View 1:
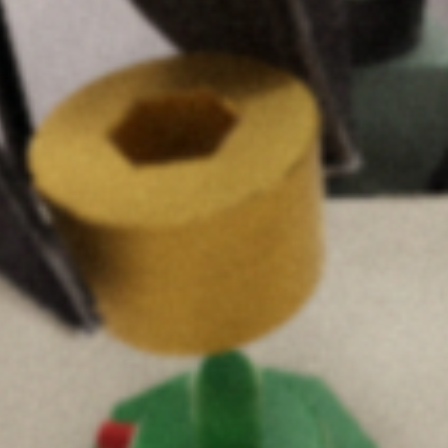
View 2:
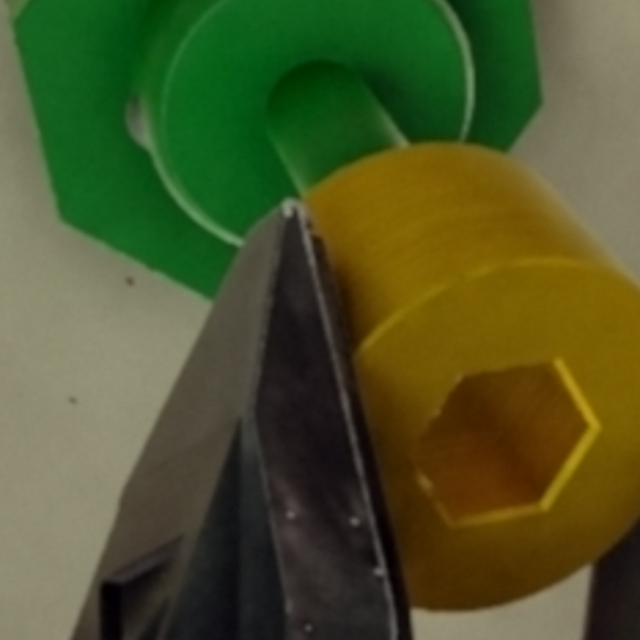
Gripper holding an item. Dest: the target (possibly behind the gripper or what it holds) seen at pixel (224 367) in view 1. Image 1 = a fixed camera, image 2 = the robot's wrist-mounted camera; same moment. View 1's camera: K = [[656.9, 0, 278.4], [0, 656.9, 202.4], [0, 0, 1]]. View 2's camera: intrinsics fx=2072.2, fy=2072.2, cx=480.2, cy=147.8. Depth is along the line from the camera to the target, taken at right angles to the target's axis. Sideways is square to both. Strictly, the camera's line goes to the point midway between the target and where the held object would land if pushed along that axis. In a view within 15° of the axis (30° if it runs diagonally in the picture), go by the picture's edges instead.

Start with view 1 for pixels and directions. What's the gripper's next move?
Tilt the item's tail end 6° right and 3° away from the camera, pivoting on its leading end. Move the item 1.5 mm right and 1.9 mm toward the camera. Then guide it straight on.
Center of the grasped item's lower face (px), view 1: (204, 255)
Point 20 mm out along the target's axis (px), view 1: (217, 242)
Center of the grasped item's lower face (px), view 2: (410, 312)
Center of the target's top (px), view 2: (366, 189)
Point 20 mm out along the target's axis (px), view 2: (437, 303)
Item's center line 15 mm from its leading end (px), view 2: (492, 427)
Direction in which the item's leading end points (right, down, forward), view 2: [-0.37, -0.42, 0.83]
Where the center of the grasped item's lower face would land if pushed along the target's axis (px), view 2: (354, 217)
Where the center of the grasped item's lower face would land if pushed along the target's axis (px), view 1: (211, 355)
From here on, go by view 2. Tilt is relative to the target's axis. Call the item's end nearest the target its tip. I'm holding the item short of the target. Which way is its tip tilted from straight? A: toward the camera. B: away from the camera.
A
